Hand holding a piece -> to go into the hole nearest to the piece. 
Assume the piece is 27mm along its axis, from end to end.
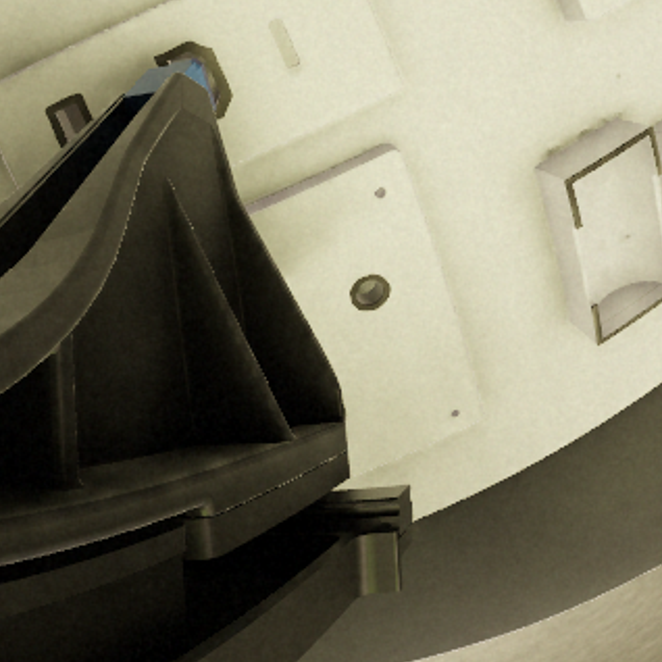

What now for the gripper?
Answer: Swing the piece's back end 15 degrees right and 19 degrees toward the top of the picture, pivoting on its leading end. Then slide it straight in.
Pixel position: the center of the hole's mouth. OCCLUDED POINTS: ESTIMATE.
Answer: [196, 83]
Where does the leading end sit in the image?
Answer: [195, 88]
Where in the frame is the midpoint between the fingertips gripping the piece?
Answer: [159, 91]
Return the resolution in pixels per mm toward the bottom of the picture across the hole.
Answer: 3.6
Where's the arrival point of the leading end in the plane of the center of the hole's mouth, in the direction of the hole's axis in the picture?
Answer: [197, 84]
